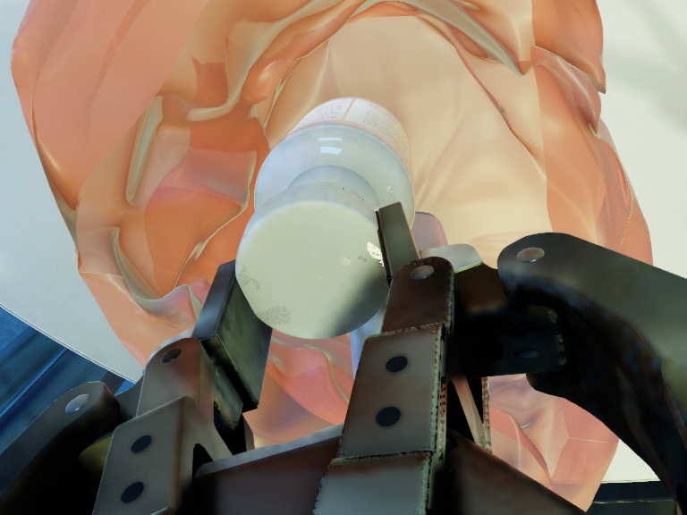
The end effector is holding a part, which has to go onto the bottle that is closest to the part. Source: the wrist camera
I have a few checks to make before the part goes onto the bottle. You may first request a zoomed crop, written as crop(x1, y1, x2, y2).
crop(220, 110, 450, 340)
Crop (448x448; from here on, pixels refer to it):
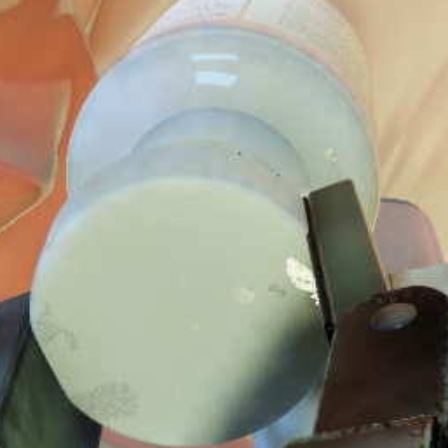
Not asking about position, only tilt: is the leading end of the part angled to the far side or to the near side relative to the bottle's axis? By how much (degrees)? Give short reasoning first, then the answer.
If it were straight, the part would be seen about 26° from end-on
It's seen about 26° from end-on
Its back end leans 26 - 26 = 0°
Final answer: 0°
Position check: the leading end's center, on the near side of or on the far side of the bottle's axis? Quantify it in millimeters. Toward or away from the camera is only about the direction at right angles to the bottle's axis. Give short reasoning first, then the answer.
Leading end at (187, 282), bottle at (204, 235)
Gap along the axis ≈ 21.4 mm
Pushed straight on, it lands at (207, 226)
Its miss has a component of 9.6 px to the near side
Scale that way ≈ 5.94 px/mm
Offset = 9.6 / 5.94 = 1.6 mm
Final answer: near side, 1.6 mm
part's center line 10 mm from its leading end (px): (184, 317)
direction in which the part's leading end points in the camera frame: [-0.02, -0.45, 0.89]
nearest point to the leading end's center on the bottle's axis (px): (183, 292)
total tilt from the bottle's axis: 7°
